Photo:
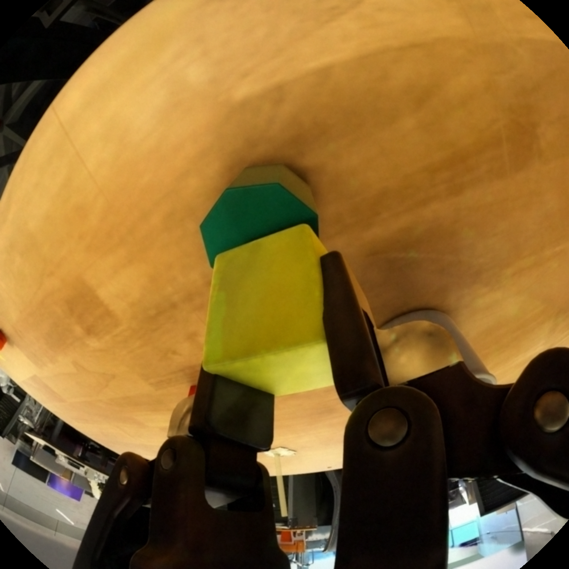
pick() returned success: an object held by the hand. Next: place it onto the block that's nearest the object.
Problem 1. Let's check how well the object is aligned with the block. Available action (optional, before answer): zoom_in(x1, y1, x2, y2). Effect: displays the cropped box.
zoom_in(130, 110, 430, 410)
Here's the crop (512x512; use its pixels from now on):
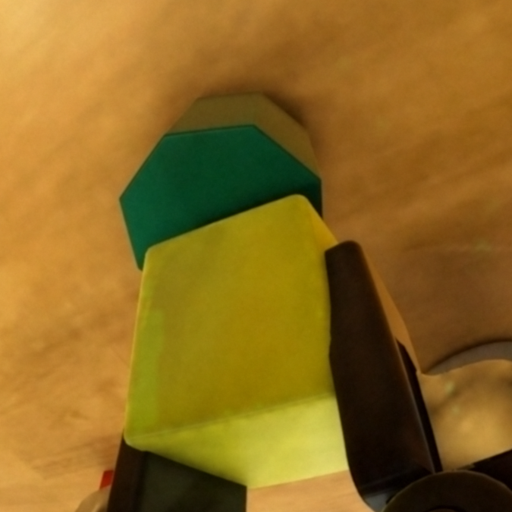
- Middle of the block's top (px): (221, 226)
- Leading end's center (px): (264, 269)
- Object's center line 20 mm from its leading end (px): (274, 365)
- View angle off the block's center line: 27.4°
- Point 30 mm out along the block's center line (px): (199, 333)
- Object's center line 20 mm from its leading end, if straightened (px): (262, 345)
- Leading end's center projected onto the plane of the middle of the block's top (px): (264, 251)
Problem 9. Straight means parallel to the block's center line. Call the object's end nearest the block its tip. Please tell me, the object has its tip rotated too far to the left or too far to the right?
Too far to the left.
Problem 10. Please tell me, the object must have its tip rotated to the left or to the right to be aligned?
To the right.
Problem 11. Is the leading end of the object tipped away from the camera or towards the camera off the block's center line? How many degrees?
12.8° towards
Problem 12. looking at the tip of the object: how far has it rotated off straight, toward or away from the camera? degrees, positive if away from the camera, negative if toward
-12.8°
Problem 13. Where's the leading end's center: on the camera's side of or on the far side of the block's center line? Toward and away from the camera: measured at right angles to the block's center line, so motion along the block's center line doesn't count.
Far side
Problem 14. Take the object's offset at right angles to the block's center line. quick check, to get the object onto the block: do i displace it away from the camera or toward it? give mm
toward the camera, 4.3 mm
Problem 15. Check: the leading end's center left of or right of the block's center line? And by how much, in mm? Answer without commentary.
8.5 mm right
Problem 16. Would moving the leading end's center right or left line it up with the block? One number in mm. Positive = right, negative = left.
-8.5
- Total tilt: 14.6°
